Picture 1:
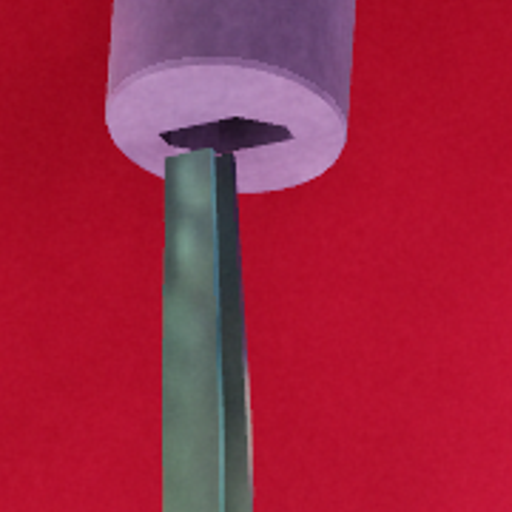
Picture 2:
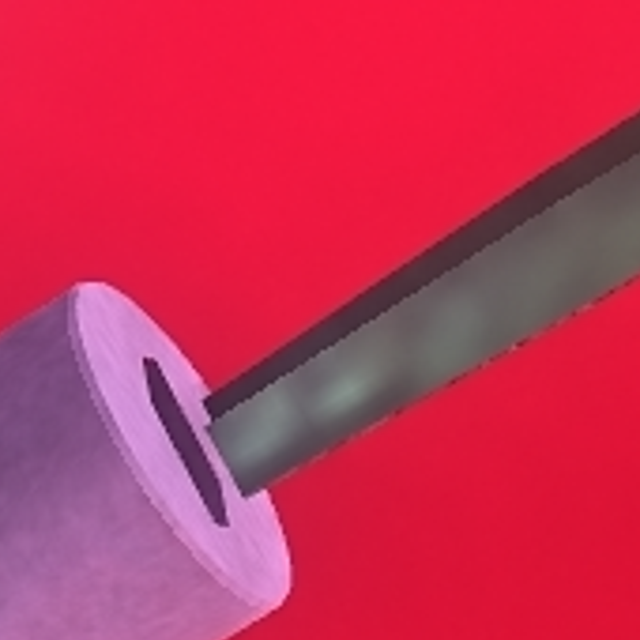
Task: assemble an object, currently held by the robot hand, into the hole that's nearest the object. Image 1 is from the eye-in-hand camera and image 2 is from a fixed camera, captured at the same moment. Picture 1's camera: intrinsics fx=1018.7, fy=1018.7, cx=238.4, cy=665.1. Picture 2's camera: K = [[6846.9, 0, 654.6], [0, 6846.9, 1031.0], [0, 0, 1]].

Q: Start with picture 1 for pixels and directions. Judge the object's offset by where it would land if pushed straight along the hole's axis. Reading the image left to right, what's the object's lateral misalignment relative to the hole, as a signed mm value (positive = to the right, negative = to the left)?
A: -2.4 mm
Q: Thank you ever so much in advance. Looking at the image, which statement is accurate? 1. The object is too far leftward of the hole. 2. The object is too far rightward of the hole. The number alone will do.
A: 1
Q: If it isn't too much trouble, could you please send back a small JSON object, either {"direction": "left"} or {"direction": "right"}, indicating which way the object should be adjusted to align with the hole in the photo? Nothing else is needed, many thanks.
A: {"direction": "right"}
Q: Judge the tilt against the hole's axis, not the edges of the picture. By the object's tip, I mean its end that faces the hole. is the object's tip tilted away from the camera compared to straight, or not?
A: no
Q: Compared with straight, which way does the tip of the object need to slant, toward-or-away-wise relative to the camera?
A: Away from the camera
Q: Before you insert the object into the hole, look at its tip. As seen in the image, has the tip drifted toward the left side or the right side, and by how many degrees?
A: The left side, 5 degrees
